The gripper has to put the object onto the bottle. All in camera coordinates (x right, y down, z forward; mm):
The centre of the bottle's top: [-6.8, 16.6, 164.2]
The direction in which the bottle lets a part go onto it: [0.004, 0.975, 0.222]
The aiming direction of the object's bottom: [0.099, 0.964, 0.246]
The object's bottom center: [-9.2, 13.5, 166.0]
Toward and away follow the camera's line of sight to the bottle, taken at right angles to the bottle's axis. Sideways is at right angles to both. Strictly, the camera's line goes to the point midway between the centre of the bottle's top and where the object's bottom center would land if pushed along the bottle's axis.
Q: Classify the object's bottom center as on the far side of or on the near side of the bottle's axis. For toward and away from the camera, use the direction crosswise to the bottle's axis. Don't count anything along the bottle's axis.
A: Far side
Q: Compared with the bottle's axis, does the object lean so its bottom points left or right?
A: Right
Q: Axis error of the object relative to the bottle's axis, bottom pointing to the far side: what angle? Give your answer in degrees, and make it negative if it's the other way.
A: 1
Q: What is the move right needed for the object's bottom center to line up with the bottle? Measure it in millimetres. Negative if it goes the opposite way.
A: 2
